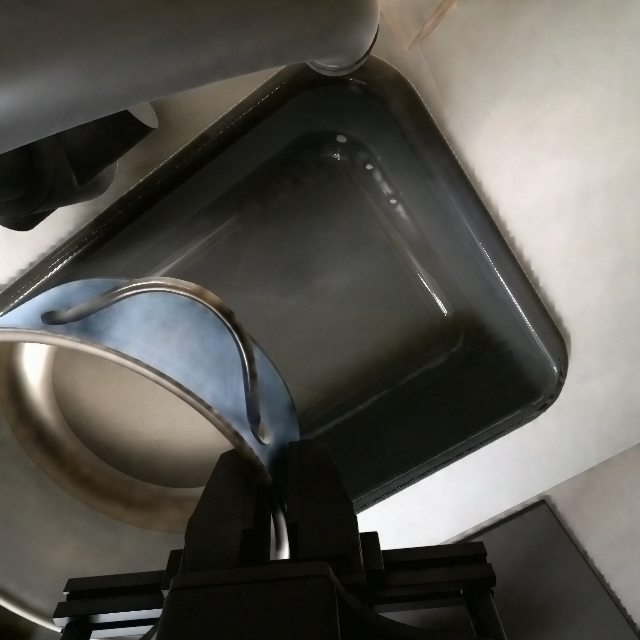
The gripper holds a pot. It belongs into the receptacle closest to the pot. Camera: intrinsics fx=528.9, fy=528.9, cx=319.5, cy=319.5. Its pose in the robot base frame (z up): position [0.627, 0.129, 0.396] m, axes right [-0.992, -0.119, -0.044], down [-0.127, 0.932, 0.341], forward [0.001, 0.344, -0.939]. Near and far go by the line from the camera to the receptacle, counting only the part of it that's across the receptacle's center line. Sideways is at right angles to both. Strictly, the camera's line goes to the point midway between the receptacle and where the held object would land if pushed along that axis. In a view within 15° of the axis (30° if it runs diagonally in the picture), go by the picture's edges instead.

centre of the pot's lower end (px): (156, 406)
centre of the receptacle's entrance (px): (246, 378)
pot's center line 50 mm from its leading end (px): (84, 511)
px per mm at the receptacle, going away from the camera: 2.0
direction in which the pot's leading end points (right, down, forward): [0.15, -0.46, 0.88]
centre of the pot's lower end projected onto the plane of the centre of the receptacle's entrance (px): (185, 363)
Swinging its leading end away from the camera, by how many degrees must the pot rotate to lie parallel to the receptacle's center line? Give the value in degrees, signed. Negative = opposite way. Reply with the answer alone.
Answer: 9.6
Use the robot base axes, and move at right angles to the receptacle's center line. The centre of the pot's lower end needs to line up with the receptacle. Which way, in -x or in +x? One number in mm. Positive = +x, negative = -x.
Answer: -27
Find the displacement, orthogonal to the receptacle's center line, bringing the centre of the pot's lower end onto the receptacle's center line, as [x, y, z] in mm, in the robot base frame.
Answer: [-26.9, 3.5, 0.0]
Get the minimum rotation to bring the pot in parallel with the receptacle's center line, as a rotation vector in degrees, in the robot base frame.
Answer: [8, -5, 0]
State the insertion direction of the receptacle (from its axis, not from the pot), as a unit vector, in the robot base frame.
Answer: [0.00, 0.00, -1.00]
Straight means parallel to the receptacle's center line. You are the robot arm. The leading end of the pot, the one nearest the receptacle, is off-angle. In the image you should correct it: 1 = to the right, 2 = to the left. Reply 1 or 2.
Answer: 2
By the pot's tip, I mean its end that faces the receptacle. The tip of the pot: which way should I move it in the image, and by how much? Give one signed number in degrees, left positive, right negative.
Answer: 1.5°
